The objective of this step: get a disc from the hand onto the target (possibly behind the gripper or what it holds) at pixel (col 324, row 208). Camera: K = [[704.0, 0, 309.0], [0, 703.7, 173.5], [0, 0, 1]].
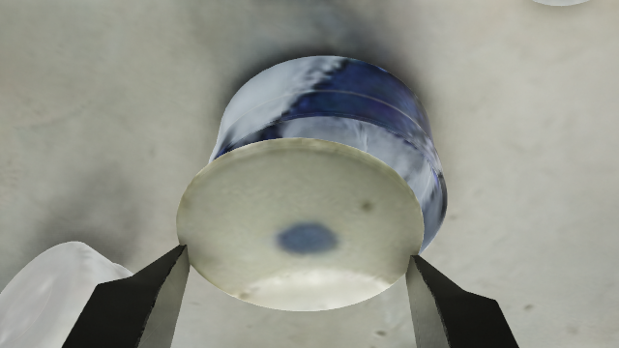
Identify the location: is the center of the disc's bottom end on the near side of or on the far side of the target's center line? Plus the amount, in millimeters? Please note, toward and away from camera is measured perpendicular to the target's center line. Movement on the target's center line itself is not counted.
6 mm to the near side

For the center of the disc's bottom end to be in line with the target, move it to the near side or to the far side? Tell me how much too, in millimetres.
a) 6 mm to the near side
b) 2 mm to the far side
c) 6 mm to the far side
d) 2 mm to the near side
c

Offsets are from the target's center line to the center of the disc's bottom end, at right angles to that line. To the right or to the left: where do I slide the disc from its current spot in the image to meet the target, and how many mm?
To the right, 6 mm

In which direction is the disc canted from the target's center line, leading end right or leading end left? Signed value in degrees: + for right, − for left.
0

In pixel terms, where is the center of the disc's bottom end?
[299, 229]

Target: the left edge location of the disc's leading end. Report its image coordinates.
[177, 226]

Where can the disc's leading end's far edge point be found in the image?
[299, 303]

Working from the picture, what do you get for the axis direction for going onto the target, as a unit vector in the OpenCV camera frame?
[0.02, -0.68, 0.74]

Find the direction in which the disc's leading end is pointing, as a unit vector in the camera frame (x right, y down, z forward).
[0.02, -0.68, 0.73]

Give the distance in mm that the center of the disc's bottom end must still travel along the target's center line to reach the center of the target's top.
13 mm

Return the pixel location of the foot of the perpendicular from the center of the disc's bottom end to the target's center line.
[323, 246]

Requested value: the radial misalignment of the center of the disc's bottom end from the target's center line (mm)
8
